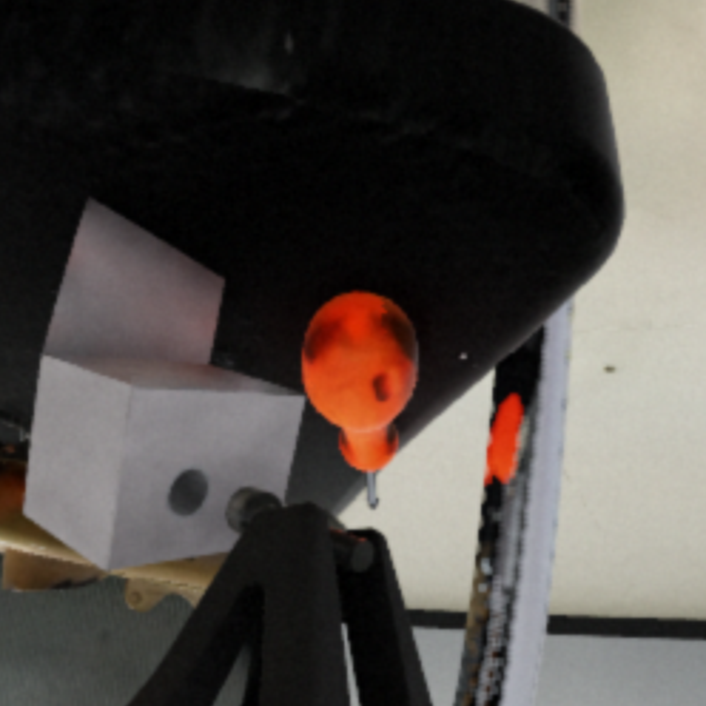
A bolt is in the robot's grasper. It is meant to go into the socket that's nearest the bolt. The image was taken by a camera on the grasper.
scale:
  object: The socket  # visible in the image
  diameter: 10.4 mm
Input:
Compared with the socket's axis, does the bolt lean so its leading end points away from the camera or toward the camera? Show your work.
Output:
If it were straight, the bolt would be seen about 50° from end-on
It's seen about 39° from end-on
Its tail end leans 50 - 39 = 11° toward the camera, so its leading end points away from the camera
Final answer: Away
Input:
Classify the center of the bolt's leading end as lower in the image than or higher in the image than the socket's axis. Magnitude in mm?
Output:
Higher, 1.9 mm
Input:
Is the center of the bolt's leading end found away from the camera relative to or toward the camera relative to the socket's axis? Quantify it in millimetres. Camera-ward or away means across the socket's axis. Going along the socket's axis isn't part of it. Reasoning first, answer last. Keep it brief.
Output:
Leading end at (244, 509), socket at (188, 492)
Gap along the axis ≈ 12.0 mm
Pushed straight in, it lands at (203, 490)
Its miss has a component of 12.5 px away from the camera
Scale that way ≈ 3.43 px/mm
Offset = 12.5 / 3.43 = 3.6 mm
Final answer: Away, 3.6 mm
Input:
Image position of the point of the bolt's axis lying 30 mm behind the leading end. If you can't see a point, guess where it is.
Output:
(351, 551)
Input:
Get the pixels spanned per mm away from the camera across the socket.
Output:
3.5
